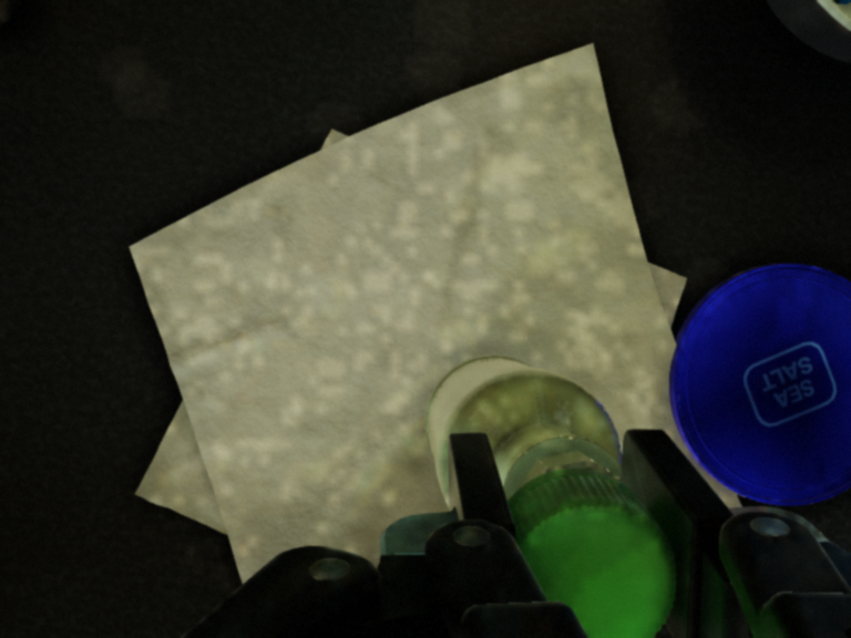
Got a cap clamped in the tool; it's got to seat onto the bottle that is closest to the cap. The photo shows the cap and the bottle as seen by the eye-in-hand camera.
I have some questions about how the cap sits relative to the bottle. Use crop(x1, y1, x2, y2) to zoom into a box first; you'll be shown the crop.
crop(430, 308, 760, 638)
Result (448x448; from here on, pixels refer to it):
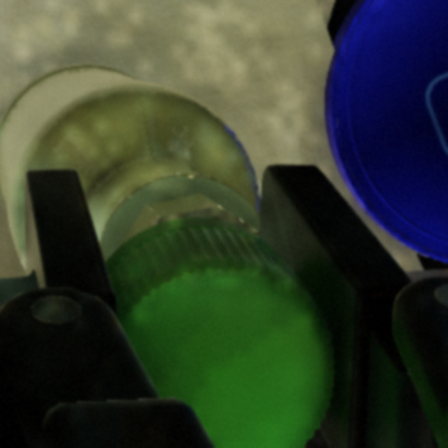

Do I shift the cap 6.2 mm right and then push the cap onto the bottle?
Not yet. Swing the cap's tail end 8.8 deg up in the image, pivoting on its leading end. Then make that move, and slide it straight on.

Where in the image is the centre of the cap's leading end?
[192, 322]

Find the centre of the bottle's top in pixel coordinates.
[203, 283]

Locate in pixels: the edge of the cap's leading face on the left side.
[83, 323]

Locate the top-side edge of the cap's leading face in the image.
[195, 216]

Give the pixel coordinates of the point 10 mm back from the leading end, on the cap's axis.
[209, 357]

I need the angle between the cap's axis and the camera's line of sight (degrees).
24.5

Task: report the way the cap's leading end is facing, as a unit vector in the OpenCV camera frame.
[-0.04, -0.15, 0.99]

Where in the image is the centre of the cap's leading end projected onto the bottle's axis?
[244, 324]

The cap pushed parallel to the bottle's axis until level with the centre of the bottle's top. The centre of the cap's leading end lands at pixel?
[158, 281]

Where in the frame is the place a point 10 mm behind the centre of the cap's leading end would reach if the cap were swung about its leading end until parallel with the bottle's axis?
[210, 343]
